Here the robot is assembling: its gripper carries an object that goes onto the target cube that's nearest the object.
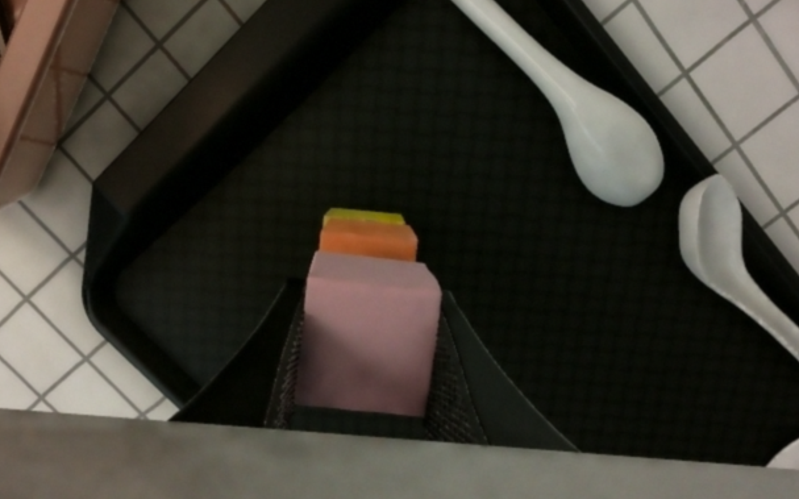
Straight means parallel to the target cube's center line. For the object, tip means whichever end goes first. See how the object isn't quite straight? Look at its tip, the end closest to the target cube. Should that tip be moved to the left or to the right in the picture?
Right
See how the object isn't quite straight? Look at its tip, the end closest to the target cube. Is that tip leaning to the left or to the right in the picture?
Left
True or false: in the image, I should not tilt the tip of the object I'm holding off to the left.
True
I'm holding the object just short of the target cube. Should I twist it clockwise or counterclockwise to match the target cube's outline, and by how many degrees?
Counterclockwise, 2 degrees.
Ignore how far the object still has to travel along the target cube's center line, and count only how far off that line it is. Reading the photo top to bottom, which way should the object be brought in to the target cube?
Toward the top
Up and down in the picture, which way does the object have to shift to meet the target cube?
Up
